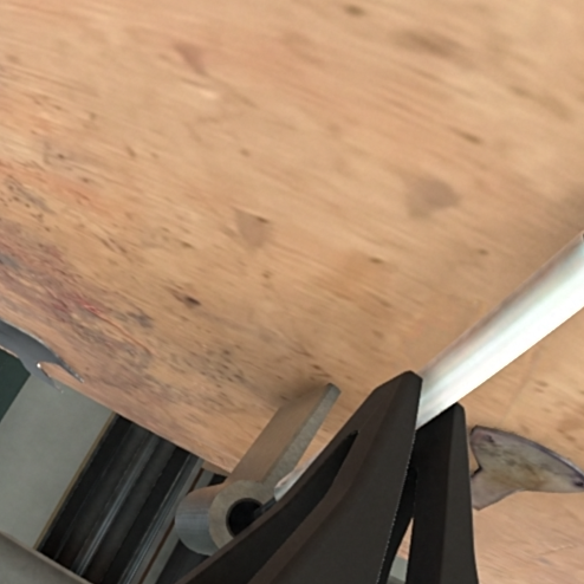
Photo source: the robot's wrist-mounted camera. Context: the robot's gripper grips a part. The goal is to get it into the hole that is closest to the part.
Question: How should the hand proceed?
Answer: Swing the part's tail end 16.6 deg down in the image and 6.9 deg towards the camera, pivoting on its leading end. Shift the part 1.2 mm down in the image and 2.7 mm towards the camera. Then push it straight in.
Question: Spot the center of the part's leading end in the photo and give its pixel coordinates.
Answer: [258, 516]
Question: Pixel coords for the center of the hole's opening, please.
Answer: [247, 520]
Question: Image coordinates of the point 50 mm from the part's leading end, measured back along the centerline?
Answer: [349, 451]
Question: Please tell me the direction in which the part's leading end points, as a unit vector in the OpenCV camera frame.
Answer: [-0.42, 0.48, 0.77]
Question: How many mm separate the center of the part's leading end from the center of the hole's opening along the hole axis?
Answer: 2.3 mm
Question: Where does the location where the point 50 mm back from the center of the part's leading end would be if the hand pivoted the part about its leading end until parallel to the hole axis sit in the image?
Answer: [334, 513]
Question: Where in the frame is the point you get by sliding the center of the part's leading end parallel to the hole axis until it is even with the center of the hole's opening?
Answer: [256, 516]
